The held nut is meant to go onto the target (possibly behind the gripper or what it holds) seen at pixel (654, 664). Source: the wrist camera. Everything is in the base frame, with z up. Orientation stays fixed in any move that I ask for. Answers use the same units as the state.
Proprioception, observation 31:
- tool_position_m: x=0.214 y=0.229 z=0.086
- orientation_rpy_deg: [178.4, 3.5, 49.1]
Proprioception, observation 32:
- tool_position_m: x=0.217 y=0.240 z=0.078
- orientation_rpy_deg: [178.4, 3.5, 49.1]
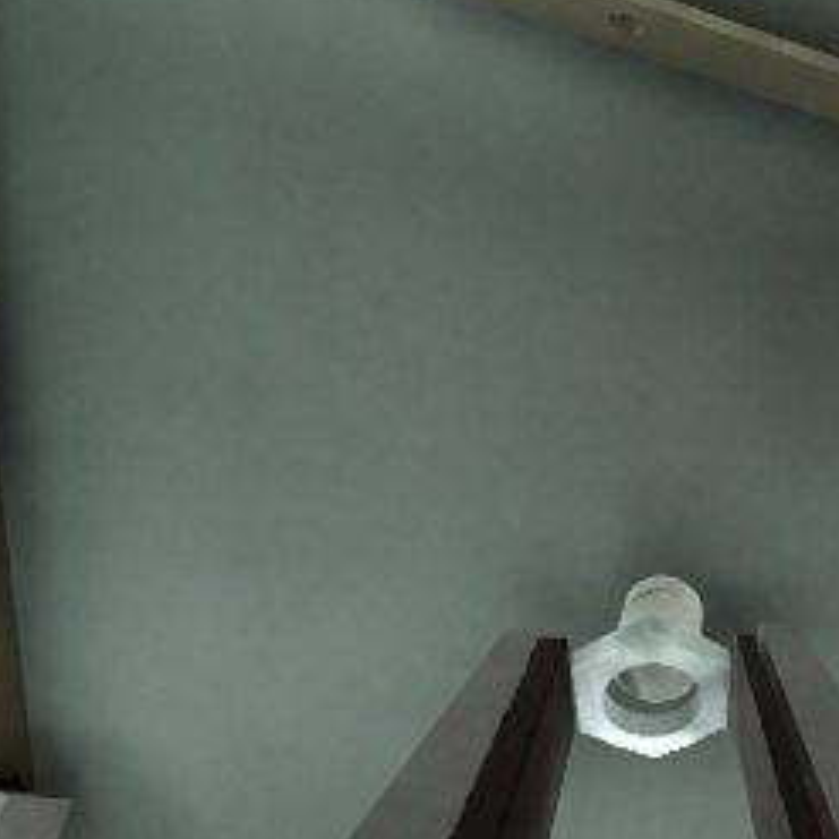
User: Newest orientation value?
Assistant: [178.4, 3.5, 49.1]

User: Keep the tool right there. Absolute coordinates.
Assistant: x=0.217 y=0.240 z=0.078

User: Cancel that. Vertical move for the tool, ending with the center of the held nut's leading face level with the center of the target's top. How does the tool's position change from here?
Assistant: x=0.000 y=0.000 z=-0.003
